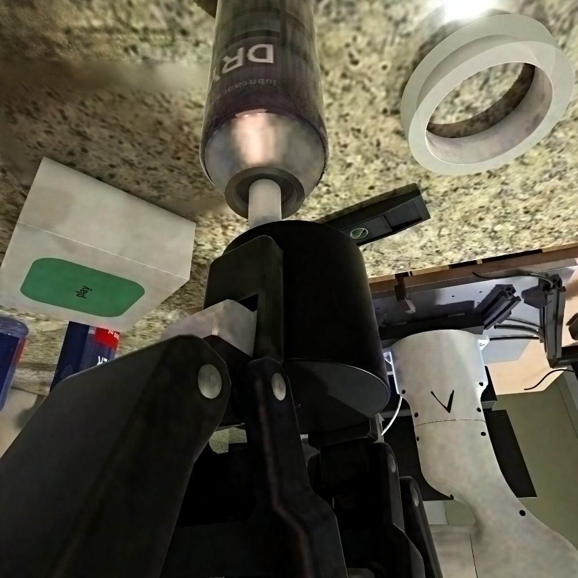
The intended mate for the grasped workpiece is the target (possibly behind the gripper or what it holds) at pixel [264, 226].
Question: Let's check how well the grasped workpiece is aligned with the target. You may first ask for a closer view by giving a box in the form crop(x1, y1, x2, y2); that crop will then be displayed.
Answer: crop(190, 210, 400, 420)
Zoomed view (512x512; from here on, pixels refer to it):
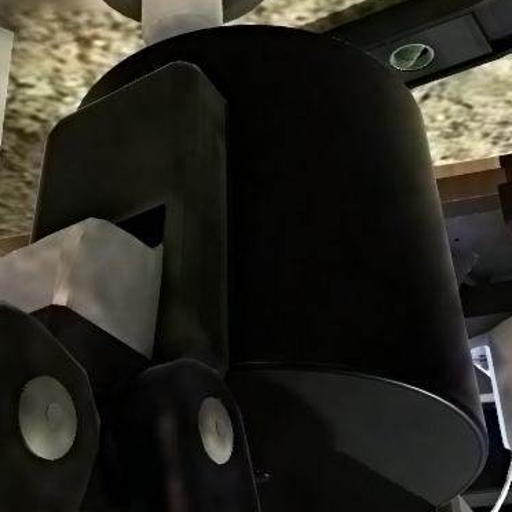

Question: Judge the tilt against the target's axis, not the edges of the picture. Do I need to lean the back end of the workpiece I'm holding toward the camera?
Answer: No.

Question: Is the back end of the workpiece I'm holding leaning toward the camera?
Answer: Yes.

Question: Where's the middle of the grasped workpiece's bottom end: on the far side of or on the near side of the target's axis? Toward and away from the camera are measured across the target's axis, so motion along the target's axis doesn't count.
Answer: Far side

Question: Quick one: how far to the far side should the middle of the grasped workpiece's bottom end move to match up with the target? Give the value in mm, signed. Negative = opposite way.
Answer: -7
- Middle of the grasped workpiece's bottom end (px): [247, 160]
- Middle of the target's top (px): [181, 40]
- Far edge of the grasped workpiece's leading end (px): [244, 261]
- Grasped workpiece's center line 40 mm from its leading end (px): [257, 417]
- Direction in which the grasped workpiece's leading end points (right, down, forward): [-0.03, -0.78, 0.63]
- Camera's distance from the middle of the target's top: 13.6 cm
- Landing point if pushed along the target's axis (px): [243, 67]
